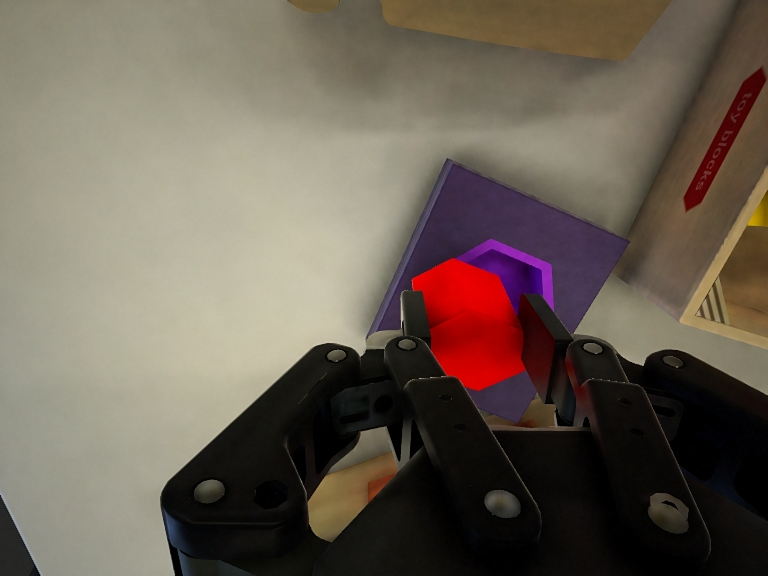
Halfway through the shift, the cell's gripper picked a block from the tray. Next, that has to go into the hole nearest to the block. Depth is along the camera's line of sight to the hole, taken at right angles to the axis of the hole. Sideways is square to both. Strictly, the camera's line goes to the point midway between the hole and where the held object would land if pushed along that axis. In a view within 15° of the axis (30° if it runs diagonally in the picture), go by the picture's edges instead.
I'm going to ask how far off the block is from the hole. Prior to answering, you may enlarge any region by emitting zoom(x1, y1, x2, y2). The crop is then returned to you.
zoom(280, 120, 600, 440)
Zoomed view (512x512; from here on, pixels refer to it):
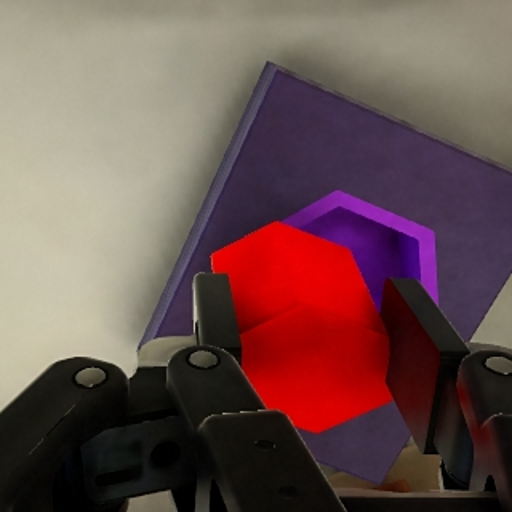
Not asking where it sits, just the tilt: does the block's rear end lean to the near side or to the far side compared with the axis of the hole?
Far side
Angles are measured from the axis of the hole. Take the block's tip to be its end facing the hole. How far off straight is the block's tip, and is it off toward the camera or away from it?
10°, toward the camera
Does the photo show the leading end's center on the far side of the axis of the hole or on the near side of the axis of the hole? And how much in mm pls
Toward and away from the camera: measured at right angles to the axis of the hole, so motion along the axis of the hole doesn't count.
10.7 mm to the near side
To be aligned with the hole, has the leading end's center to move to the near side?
No
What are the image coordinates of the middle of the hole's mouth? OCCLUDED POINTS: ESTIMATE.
(345, 278)
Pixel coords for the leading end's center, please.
(283, 280)
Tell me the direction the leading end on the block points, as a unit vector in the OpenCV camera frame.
[-0.01, -0.50, 0.87]
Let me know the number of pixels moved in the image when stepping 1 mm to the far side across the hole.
3.3
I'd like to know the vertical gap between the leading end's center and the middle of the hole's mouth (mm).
10.4
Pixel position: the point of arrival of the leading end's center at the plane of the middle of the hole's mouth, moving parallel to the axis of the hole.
(279, 266)
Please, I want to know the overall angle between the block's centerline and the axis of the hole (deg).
10
